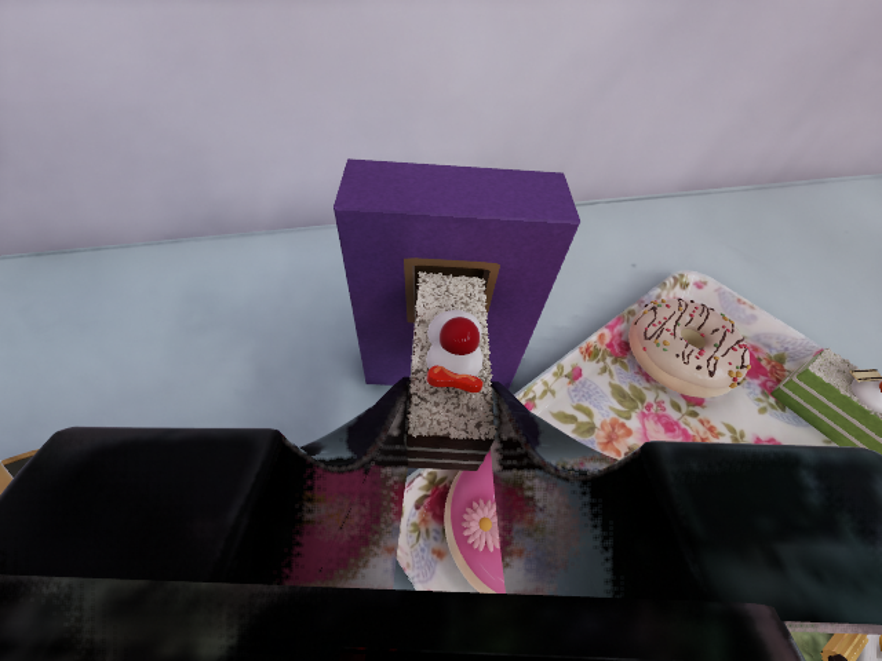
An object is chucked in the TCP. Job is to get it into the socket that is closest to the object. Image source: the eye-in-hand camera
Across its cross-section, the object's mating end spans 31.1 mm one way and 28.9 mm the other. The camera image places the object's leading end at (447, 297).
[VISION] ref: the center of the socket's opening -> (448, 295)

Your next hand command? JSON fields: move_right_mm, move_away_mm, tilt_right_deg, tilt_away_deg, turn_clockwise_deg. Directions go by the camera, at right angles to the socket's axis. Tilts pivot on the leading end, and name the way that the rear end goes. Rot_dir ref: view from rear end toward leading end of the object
{"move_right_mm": 0.5, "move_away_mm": -0.1, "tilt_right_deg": 0, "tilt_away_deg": 1, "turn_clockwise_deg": -3}
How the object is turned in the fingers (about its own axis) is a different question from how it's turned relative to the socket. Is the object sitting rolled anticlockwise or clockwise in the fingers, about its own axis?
clockwise
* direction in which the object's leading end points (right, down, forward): [0.01, -0.78, 0.62]
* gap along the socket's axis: 1 mm
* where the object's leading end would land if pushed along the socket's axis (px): (447, 295)
